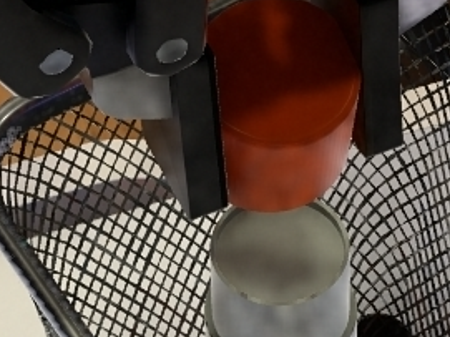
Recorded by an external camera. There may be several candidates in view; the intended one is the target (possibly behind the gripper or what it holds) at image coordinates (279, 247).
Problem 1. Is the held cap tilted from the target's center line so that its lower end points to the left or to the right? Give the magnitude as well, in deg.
left, 4°
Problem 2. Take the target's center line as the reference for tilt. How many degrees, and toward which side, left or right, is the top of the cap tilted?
4 degrees, right
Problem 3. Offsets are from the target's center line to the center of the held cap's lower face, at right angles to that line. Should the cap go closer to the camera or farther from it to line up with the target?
Closer
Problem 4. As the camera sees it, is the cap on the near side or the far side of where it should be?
the far side
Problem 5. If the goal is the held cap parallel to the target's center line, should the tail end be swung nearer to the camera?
no
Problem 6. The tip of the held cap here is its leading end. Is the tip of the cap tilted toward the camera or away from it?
away
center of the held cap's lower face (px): (266, 137)
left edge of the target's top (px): (209, 248)
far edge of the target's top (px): (278, 189)
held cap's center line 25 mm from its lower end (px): (276, 69)
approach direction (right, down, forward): [0.02, 0.54, 0.84]
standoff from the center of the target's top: 24.8 mm
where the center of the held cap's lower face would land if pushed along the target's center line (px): (268, 223)
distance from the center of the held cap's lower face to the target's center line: 5.4 mm
